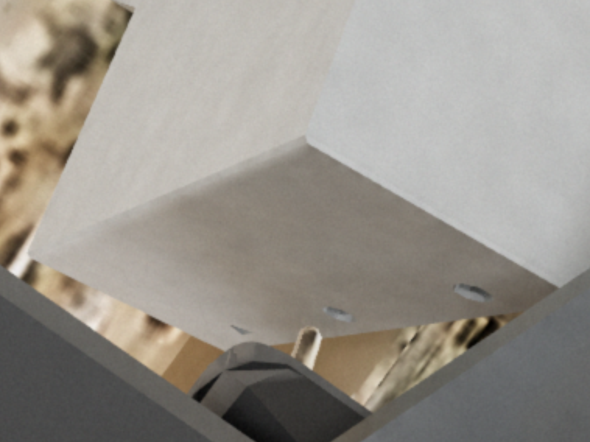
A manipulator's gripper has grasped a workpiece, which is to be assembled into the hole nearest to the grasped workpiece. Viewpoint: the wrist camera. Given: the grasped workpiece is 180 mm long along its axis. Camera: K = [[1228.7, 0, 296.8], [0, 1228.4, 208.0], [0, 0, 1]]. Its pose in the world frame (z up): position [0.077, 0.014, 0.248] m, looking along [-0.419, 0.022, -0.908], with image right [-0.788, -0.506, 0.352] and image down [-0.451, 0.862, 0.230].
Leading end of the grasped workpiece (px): (312, 329)
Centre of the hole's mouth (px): (339, 314)
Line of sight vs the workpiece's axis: 69°
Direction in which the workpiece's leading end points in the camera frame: [0.29, -0.85, 0.44]
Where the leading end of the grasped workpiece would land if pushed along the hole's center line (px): (314, 322)
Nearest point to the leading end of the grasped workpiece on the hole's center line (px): (337, 321)
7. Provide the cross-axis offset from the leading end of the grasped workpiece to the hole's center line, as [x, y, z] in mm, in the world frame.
[1.5, -3.6, 8.2]
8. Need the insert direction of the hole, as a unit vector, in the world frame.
[0.00, -0.92, -0.40]
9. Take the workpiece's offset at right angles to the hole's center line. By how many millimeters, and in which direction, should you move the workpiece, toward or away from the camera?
8.6 mm toward the camera
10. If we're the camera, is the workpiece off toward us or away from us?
away from us
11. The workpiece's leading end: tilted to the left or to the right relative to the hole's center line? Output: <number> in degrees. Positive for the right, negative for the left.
-1
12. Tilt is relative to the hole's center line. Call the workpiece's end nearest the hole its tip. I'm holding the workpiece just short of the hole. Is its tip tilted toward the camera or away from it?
Away from the camera.
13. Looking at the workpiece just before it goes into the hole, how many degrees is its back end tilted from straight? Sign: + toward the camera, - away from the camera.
+6°
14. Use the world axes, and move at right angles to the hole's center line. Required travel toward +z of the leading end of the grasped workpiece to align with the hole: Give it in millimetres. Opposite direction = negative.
+8.2
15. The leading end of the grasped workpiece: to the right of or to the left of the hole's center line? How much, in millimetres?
Left, 3.1 mm
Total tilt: 6°
